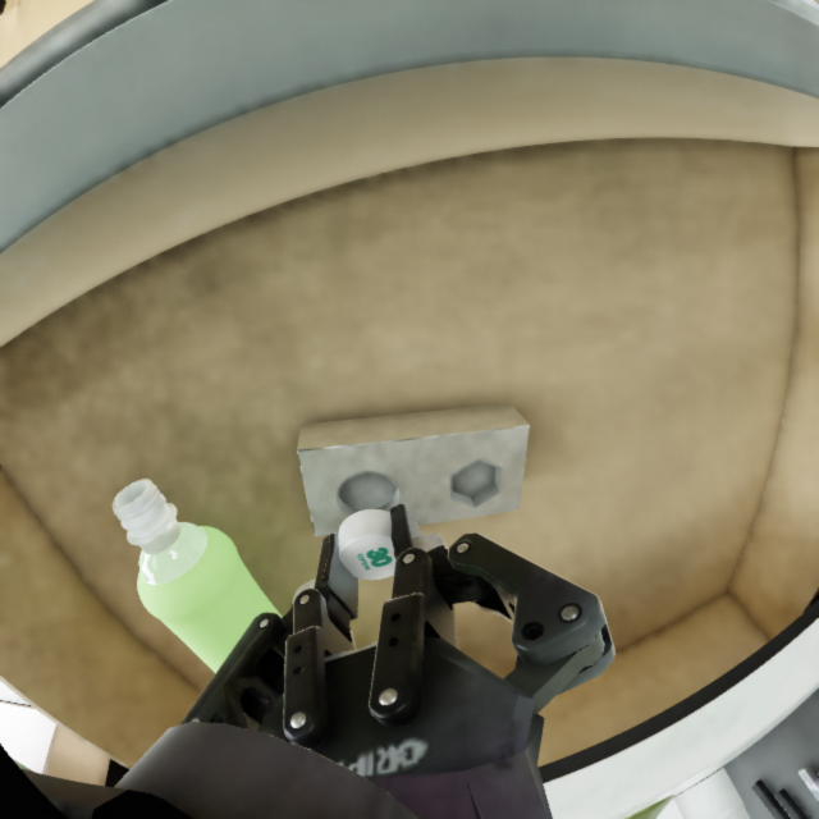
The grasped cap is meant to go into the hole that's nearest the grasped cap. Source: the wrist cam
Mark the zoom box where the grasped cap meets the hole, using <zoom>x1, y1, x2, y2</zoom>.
<zoom>310, 450, 440, 580</zoom>
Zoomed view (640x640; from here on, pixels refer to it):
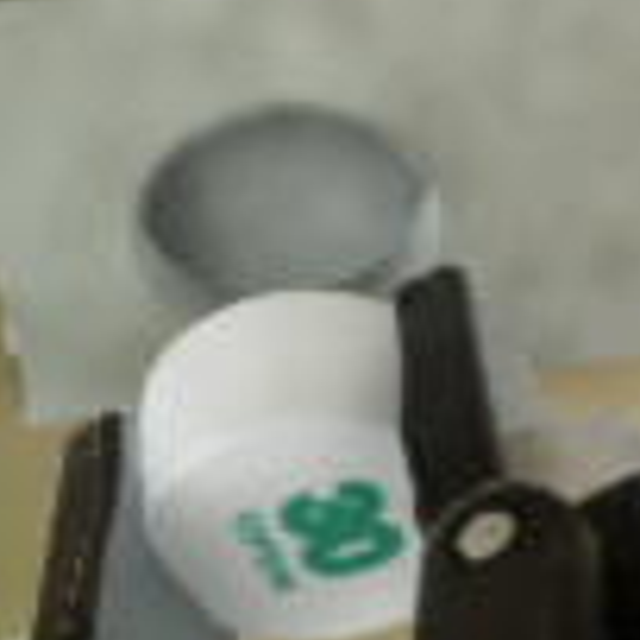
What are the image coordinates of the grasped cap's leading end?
(303, 412)
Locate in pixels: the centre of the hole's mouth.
(285, 233)
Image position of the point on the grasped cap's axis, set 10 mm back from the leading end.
(312, 489)
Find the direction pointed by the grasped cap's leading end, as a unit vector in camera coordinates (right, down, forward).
[-0.15, -0.45, 0.88]
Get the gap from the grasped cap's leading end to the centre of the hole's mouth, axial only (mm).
22.3
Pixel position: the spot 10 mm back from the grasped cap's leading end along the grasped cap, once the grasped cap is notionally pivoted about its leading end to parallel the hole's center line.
(313, 486)
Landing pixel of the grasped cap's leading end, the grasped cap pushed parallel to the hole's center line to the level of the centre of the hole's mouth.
(285, 265)
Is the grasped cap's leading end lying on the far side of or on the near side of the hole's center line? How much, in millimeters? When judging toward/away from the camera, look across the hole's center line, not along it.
4.0 mm to the far side
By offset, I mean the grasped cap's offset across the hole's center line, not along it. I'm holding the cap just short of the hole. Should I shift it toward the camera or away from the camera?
I should shift it toward the camera.
